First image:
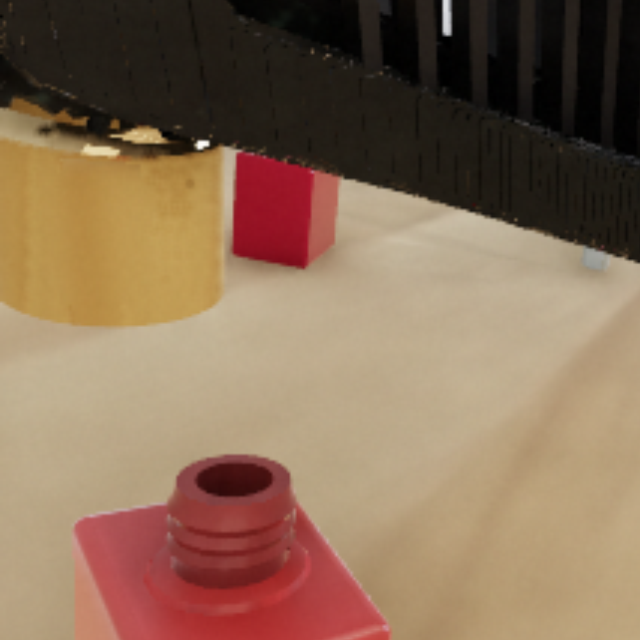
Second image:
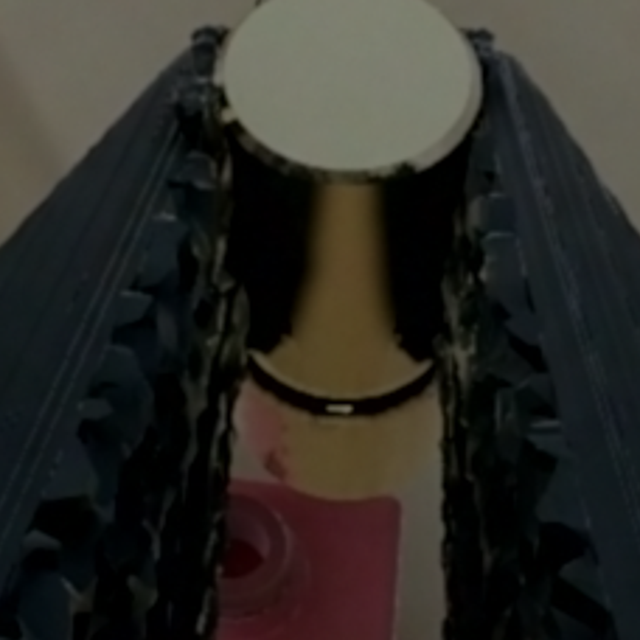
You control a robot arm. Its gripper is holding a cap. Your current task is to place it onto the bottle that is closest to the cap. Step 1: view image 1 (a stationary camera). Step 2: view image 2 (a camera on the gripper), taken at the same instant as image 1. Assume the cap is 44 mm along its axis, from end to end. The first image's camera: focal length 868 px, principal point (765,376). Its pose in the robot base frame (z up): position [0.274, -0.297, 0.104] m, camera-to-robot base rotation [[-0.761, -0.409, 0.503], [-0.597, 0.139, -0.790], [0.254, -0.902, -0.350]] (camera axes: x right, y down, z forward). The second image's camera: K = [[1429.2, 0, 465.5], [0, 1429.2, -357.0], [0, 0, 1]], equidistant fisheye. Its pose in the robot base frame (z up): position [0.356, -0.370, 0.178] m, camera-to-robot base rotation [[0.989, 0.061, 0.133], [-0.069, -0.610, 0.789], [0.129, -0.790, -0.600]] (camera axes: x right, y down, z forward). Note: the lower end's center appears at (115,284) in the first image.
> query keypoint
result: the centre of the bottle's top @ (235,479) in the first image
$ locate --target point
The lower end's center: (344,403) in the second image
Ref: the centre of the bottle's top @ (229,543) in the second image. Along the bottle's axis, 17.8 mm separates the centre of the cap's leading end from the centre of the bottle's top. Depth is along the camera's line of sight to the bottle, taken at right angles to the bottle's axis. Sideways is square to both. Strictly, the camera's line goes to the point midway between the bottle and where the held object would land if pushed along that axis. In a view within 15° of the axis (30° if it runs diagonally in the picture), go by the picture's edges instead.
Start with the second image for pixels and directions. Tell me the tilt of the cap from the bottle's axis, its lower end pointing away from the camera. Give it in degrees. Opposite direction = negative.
-3.4
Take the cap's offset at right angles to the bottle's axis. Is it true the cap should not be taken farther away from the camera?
Yes
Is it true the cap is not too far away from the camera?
No
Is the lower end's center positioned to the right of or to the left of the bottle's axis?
Right
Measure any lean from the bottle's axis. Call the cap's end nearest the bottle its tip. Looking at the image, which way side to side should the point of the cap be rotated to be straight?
Left
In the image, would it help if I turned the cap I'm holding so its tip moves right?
No
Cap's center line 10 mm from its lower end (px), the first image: (108,180)
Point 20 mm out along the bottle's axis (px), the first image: (244,293)
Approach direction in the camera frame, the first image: [-0.25, 0.90, 0.35]
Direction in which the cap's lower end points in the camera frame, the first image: [-0.26, 0.87, 0.43]
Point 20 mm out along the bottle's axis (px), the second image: (227,472)
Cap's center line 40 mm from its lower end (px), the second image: (346,108)
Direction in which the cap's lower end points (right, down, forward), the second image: [-0.07, 0.83, 0.55]
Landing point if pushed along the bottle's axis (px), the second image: (332,474)
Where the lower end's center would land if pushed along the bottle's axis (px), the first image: (117,452)
